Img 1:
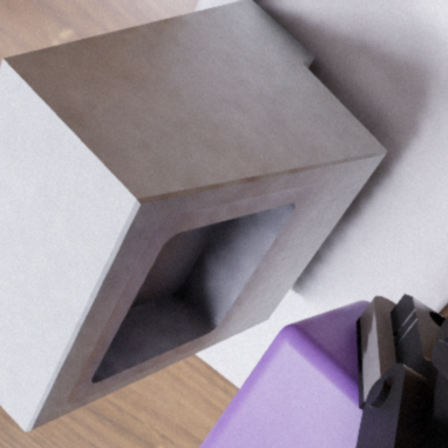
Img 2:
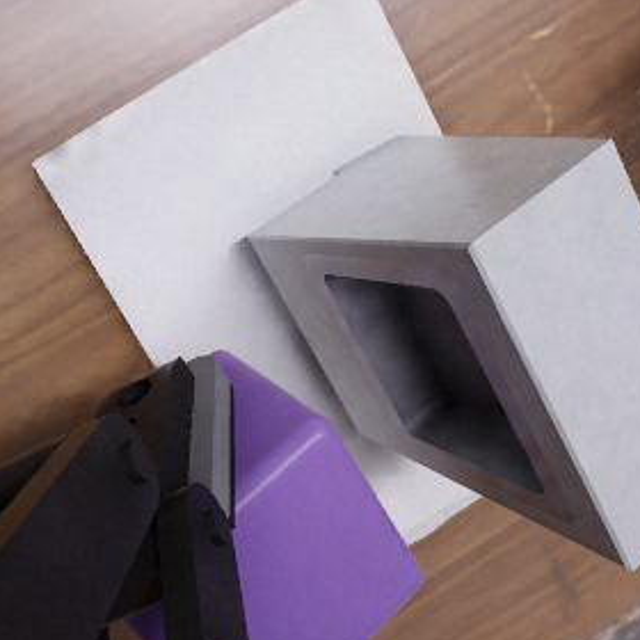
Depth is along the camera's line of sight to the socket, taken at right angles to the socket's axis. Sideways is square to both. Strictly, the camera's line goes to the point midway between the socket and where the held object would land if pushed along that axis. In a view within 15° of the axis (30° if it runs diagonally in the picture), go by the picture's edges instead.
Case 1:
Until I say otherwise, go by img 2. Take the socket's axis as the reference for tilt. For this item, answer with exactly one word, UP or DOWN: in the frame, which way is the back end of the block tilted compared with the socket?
DOWN
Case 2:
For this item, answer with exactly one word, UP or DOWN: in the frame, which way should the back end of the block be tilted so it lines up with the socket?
UP
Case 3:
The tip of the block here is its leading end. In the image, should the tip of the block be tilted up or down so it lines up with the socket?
down
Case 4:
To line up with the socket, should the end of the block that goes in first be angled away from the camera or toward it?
away
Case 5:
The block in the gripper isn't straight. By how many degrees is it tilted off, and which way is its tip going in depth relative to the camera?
2.8°, tip toward the camera
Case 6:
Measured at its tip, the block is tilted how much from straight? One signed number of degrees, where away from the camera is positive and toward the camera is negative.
-2.8°
